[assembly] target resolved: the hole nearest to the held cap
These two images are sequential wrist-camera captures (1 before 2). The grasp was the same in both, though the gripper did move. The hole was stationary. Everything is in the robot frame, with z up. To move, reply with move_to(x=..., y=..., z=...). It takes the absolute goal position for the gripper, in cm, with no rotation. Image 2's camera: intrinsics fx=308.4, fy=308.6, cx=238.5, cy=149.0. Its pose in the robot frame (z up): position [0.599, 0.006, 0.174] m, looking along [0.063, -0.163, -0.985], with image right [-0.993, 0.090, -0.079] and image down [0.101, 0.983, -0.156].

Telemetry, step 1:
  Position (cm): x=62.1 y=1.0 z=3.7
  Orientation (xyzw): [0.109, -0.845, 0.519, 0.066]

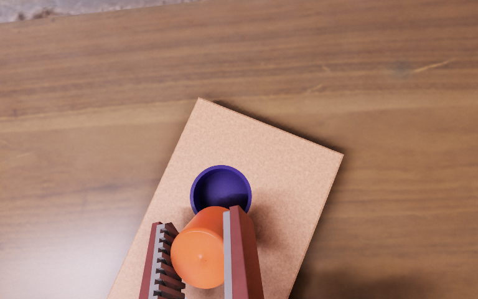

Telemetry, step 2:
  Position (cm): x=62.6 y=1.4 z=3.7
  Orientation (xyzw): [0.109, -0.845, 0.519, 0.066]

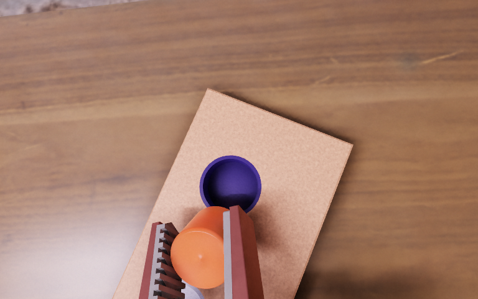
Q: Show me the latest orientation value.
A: [0.109, -0.845, 0.519, 0.066]

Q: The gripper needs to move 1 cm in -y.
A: move_to(x=62.6, y=0.4, z=3.7)
